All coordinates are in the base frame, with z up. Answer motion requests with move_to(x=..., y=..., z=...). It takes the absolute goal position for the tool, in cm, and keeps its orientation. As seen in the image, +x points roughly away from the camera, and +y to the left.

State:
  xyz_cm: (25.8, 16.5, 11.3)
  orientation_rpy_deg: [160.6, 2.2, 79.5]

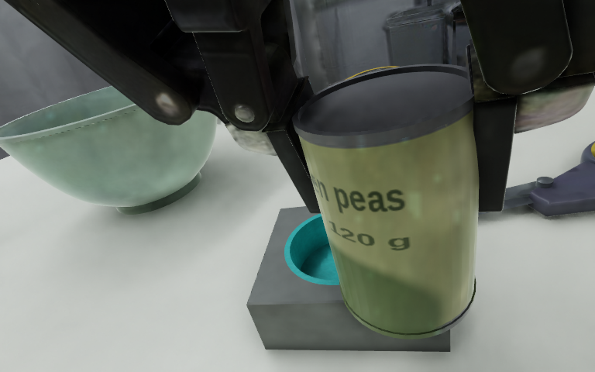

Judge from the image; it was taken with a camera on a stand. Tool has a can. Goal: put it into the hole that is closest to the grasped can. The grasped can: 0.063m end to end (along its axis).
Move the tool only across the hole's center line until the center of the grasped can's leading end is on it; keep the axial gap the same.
move_to(x=28.8, y=19.0, z=11.3)

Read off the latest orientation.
[160.6, 2.2, 79.5]
